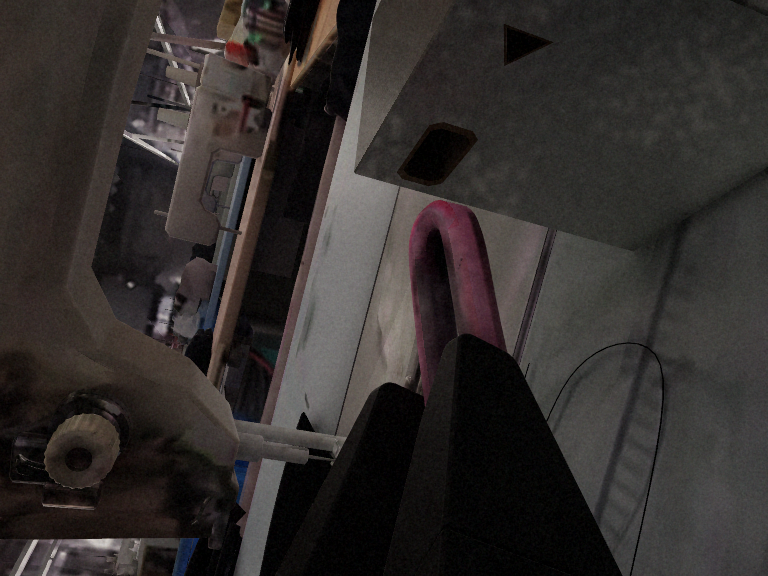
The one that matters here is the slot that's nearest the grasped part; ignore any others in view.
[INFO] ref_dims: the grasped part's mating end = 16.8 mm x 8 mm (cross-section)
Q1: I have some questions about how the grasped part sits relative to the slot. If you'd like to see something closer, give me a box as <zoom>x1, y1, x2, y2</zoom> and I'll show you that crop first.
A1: <zoom>210, 0, 600, 390</zoom>
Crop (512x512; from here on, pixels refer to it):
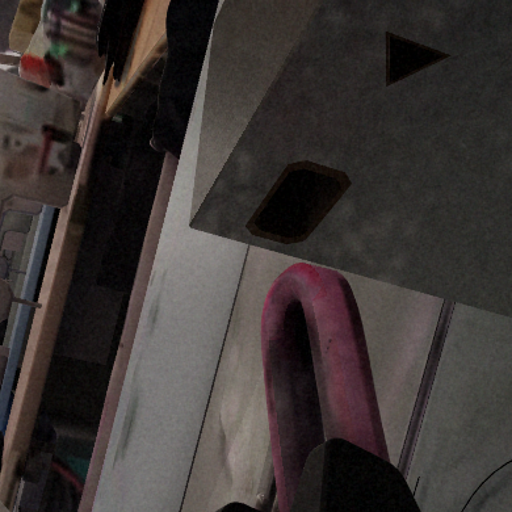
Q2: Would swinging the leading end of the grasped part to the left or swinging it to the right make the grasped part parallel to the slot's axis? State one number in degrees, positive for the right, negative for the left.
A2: 11.1
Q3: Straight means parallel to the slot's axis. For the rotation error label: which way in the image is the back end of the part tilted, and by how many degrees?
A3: Right, 11.1°
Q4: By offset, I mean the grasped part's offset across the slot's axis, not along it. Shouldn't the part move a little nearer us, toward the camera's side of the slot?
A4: No
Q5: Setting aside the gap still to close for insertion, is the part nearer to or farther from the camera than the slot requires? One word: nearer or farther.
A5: nearer
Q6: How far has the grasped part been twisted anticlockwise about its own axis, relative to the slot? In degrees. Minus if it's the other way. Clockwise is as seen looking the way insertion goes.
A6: -9.6
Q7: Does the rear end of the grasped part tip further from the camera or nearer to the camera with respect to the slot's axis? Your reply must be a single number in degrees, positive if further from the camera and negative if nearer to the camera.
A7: -0.1
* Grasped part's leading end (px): (299, 272)
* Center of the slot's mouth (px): (296, 205)
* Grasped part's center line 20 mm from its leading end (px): (320, 398)
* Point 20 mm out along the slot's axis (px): (289, 316)
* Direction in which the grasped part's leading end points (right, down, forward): [-0.11, -0.90, 0.43]
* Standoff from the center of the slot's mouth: 16.0 mm
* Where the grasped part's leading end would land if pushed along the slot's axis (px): (304, 182)
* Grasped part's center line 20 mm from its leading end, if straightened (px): (292, 399)
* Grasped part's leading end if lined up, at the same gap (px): (291, 293)
